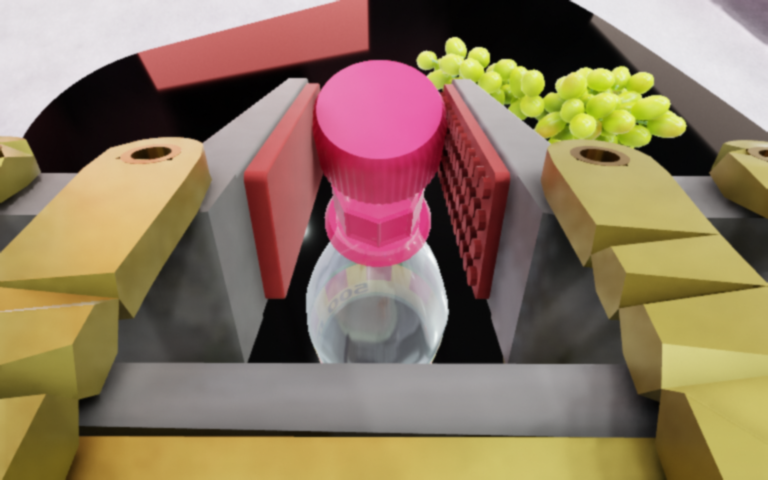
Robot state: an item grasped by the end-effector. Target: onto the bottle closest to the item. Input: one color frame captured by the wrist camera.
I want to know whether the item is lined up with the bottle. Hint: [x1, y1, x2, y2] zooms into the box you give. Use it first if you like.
[280, 40, 470, 230]
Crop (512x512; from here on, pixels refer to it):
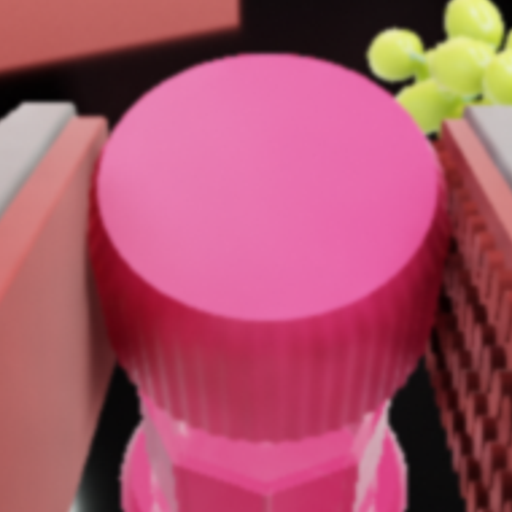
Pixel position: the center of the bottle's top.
[265, 388]
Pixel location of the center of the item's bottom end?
[269, 299]
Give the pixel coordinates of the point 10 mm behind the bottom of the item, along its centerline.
[268, 228]
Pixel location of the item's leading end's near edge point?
[267, 444]
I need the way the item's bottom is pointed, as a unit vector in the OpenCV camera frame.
[0.00, 0.41, 0.91]
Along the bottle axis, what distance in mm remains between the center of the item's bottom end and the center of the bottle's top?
10 mm
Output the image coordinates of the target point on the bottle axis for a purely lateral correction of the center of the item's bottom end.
[266, 319]
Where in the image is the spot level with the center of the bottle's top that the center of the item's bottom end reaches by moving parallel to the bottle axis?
[268, 369]
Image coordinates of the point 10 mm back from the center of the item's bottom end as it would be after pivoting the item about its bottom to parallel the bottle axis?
[270, 218]
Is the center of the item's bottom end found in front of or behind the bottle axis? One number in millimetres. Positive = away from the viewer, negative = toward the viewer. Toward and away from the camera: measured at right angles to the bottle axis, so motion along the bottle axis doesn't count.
2
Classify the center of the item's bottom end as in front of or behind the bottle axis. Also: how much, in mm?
2 mm behind
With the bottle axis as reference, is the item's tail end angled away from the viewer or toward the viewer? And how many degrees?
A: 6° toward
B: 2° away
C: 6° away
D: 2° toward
A
